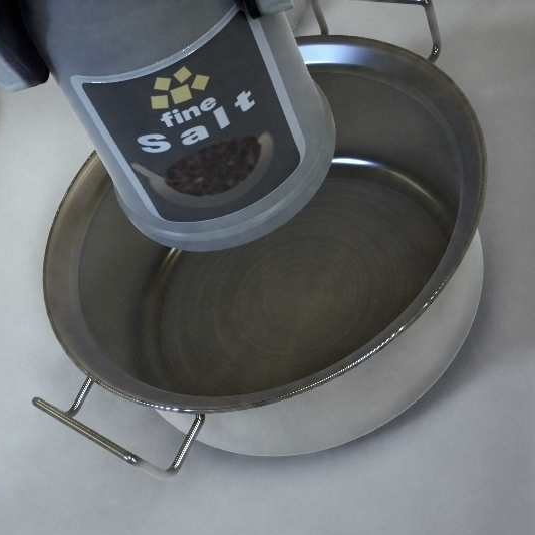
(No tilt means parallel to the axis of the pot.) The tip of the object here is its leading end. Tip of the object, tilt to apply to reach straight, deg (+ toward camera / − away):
5°

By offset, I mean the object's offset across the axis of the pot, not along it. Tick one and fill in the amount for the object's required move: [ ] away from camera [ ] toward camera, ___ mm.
Away from camera, 4.9 mm

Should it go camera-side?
No.

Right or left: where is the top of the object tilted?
right

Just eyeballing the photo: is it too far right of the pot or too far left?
It's too far right.

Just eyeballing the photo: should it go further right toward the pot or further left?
It should go further left.
